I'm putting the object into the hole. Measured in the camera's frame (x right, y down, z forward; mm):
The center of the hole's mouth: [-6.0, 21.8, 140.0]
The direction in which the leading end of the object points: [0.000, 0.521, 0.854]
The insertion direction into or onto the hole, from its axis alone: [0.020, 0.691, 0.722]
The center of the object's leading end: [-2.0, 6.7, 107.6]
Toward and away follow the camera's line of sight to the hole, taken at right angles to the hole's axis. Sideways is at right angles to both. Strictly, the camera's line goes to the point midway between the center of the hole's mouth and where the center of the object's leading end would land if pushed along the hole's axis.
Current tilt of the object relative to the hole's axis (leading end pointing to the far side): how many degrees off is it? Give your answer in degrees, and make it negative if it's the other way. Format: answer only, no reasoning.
12.4
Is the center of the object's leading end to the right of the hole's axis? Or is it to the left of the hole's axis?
Right
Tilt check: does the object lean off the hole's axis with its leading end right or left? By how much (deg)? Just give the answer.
0.1 deg left
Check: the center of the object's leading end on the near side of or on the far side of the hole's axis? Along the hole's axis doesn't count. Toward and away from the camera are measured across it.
Near side
